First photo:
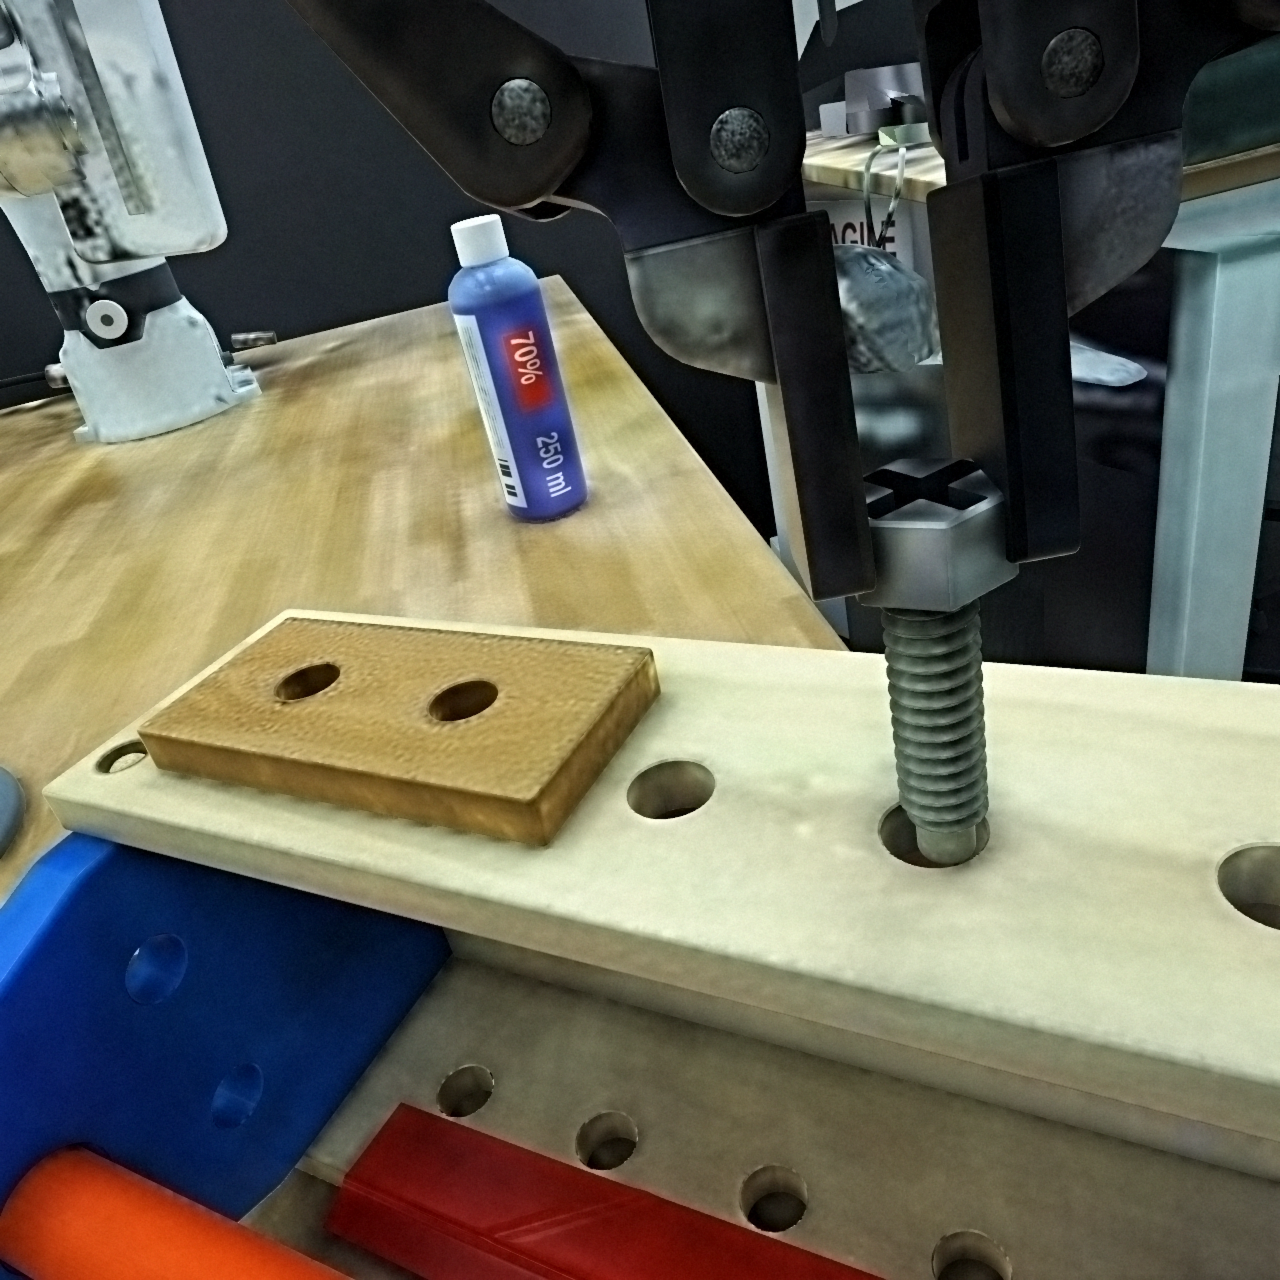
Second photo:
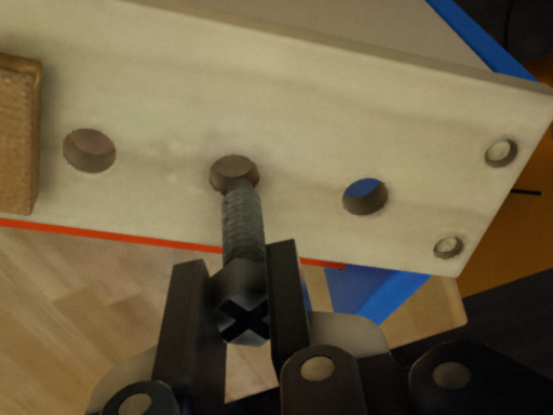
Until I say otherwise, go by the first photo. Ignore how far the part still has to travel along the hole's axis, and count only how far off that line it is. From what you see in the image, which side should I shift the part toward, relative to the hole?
The left

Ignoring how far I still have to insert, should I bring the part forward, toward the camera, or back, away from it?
I should bring it back.

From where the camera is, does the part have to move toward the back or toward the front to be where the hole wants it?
back
